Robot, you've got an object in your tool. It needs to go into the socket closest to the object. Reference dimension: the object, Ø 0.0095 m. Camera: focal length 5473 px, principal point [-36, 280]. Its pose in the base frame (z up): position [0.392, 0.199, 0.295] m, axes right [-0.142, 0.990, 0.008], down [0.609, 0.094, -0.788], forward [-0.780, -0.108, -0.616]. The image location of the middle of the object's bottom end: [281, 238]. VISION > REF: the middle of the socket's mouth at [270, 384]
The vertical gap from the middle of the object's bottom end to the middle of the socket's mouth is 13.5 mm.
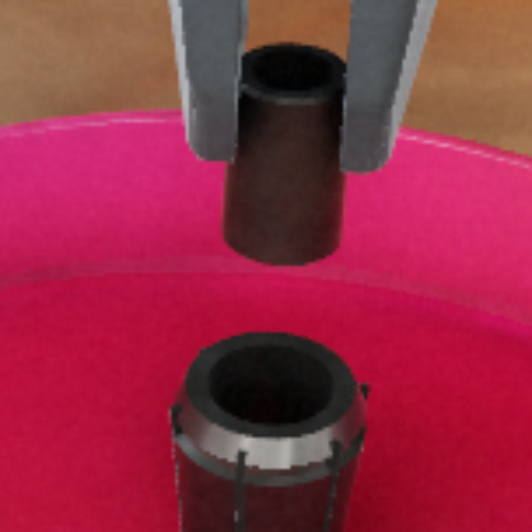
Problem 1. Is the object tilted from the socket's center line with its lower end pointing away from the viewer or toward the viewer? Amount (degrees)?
7° toward
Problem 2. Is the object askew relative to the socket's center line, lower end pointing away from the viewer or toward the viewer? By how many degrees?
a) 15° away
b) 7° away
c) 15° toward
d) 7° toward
d
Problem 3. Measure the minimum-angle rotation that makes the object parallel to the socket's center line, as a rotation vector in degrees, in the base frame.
[0, 7, 0]
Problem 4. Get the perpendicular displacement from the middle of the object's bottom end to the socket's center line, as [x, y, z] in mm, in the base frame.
[1.7, -0.1, 0.0]
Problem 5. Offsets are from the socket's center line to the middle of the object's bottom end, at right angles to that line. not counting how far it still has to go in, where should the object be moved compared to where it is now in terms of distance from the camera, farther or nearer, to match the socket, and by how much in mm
nearer, 2 mm
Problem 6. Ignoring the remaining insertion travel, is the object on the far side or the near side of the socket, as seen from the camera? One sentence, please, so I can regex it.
It is on the far side.
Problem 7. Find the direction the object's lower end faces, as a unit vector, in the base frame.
[0.12, 0.00, -0.99]
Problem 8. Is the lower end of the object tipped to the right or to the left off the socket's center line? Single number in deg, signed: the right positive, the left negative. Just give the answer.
-1
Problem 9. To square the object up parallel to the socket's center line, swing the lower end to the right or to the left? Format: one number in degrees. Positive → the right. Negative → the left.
1
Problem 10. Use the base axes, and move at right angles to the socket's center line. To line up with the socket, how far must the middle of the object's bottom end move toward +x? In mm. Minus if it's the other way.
2
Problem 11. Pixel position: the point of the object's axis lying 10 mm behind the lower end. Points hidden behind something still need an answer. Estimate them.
[289, 127]
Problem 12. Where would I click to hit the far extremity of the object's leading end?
[282, 207]
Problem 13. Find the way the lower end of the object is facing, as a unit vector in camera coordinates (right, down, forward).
[-0.03, 0.85, 0.52]
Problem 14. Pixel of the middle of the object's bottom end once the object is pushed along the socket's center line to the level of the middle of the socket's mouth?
[274, 371]
